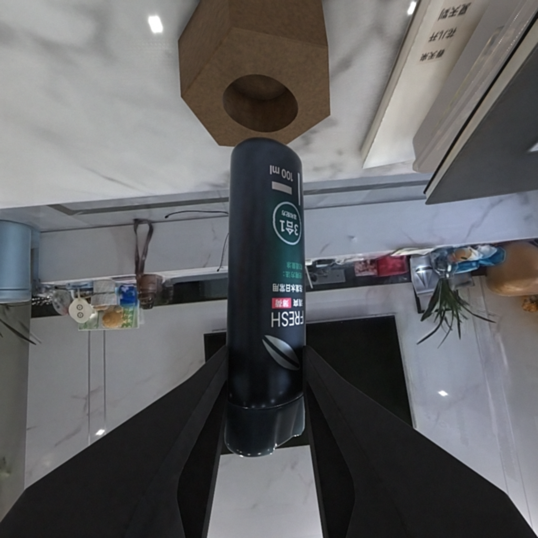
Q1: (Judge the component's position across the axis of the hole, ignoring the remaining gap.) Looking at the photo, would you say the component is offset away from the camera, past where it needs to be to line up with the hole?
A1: No
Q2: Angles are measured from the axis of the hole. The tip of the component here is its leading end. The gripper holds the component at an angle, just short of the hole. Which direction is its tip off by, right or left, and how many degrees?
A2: Right, 5 degrees
